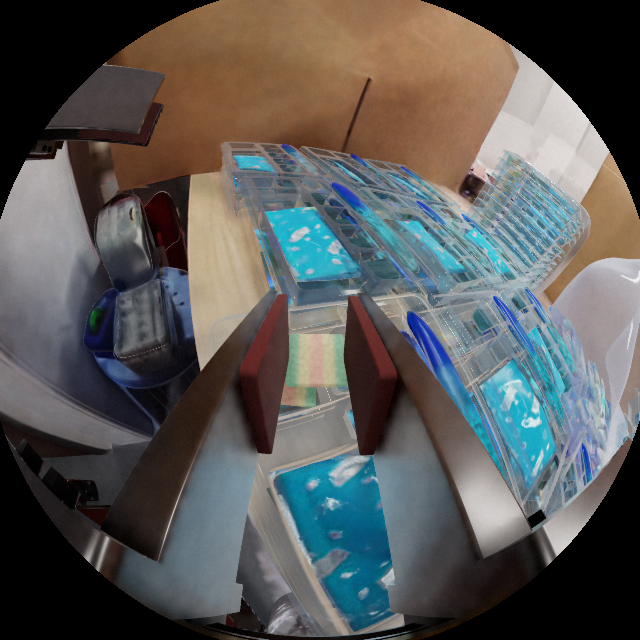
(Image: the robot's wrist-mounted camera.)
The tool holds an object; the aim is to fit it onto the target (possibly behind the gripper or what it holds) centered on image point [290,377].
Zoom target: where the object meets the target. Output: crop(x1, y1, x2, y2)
crop(210, 300, 380, 470)
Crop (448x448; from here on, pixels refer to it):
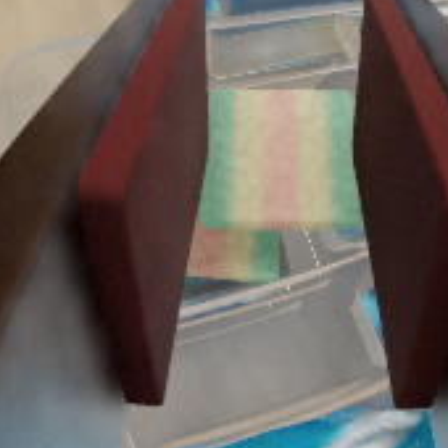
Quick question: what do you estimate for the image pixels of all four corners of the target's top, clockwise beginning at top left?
(151, 129), (283, 147), (280, 281), (132, 264)
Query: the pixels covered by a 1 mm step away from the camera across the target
6.2
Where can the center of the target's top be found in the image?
(212, 203)
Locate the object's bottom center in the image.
(280, 161)
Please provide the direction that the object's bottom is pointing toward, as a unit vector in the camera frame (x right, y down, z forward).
[-0.04, 0.69, 0.73]
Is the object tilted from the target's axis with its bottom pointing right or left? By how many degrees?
Right, 13°
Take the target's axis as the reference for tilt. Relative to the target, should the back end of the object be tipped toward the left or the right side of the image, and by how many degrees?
Toward the right side, 13 degrees
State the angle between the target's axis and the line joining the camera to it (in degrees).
23°
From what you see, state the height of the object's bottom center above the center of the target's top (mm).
10.6 mm
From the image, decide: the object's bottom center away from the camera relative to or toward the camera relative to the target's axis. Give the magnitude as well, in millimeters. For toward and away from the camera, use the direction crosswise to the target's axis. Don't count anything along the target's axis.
Away, 5.2 mm
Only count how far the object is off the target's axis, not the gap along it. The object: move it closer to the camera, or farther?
Closer
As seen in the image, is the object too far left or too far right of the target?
Too far right
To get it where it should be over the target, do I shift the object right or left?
left
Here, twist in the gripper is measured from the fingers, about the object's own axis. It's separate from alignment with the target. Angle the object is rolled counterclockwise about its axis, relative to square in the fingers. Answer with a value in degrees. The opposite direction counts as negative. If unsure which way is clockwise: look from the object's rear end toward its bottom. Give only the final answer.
1
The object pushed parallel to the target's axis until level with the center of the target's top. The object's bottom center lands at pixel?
(264, 191)
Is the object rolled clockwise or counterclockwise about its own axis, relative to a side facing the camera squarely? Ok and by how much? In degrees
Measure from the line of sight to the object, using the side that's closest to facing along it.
Counterclockwise, 3°
